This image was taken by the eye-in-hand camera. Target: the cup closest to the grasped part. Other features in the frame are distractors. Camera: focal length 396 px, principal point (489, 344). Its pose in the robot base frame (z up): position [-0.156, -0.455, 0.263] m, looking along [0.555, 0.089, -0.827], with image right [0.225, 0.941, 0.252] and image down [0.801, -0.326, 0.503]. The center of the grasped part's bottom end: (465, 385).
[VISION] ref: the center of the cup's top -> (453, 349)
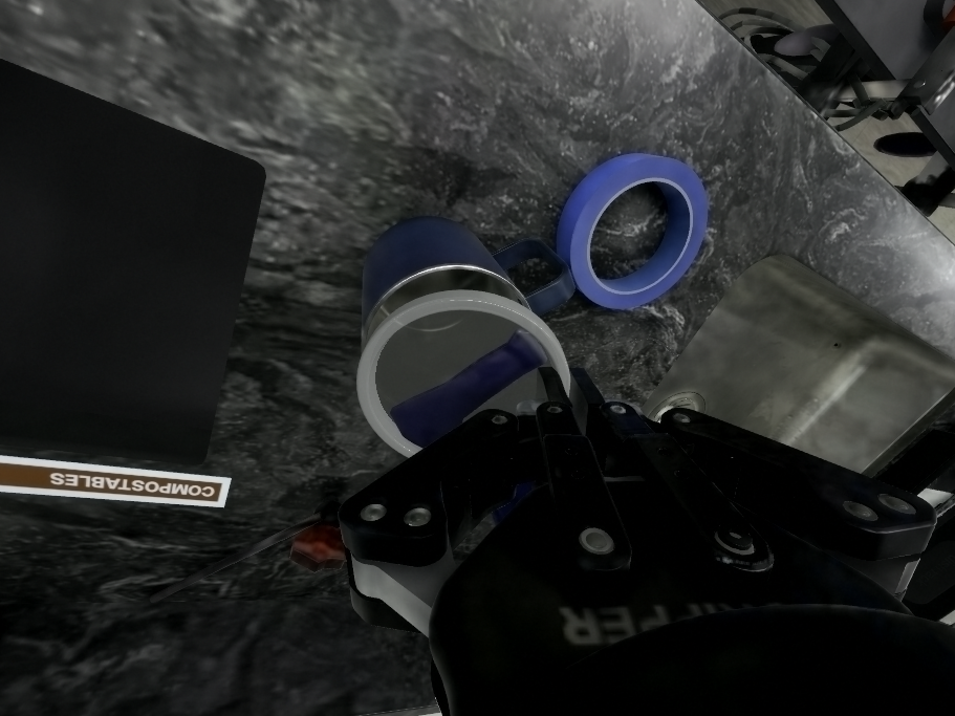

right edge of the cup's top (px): (535, 321)
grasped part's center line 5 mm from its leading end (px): (464, 392)
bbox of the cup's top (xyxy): [360, 265, 536, 418]
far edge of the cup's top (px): (474, 412)
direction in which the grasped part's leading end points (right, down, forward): [-0.01, -0.50, 0.87]
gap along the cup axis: 28 mm
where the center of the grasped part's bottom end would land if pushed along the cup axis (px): (453, 351)
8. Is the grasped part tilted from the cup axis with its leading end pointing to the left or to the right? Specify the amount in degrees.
13° right
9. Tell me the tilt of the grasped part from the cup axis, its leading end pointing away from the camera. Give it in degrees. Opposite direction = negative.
5
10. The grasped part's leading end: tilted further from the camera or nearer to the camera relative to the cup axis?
further
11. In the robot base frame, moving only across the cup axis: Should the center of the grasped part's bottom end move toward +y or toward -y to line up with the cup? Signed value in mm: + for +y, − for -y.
0
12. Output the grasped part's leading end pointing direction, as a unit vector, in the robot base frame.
[0.08, 0.23, -0.97]
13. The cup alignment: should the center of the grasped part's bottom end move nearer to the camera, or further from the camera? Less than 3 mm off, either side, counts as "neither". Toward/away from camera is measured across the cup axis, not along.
neither
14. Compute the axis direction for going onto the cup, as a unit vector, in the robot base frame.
[0.00, 0.00, -1.00]
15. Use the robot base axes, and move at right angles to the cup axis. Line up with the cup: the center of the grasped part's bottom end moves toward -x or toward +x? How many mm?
1 mm -x
